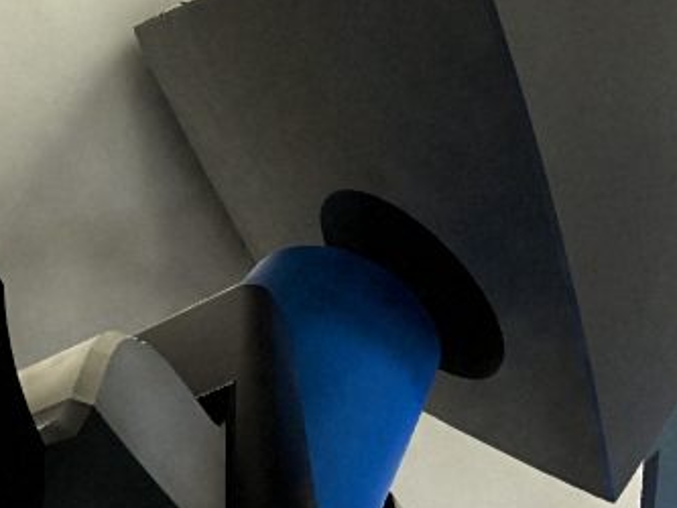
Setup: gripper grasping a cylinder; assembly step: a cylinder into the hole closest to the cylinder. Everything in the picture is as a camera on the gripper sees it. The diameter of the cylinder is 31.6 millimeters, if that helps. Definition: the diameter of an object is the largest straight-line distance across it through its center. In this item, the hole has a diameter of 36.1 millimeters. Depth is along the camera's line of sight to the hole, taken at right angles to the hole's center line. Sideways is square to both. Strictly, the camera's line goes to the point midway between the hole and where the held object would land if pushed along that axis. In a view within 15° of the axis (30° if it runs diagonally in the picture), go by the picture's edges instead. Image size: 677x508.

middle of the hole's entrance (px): [404, 291]
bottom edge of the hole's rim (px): [487, 378]
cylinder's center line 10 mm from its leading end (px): [313, 374]
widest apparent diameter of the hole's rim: 244 px
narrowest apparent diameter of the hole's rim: 102 px
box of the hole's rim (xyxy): [320, 189, 503, 378]
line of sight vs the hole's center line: 65°
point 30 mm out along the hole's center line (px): [251, 427]
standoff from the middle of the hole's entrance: 9.7 mm
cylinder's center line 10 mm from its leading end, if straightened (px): [291, 371]
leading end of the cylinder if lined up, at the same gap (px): [359, 332]
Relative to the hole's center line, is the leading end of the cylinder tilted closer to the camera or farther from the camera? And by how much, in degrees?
farther, 25°
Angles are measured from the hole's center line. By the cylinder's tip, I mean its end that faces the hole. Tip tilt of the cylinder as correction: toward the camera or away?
As correction, the tip should be tilted 25° toward the camera.
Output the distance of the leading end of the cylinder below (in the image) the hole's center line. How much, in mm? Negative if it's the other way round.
-2.3
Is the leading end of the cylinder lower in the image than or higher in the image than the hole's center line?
higher
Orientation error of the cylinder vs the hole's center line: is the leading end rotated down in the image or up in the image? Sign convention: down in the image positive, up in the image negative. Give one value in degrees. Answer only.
-13
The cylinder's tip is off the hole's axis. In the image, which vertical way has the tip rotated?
Up
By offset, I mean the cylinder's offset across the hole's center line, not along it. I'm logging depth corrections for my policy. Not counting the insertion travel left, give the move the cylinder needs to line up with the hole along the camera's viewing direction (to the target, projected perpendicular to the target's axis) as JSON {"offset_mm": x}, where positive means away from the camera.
{"offset_mm": -5.3}
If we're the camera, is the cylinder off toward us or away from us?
away from us
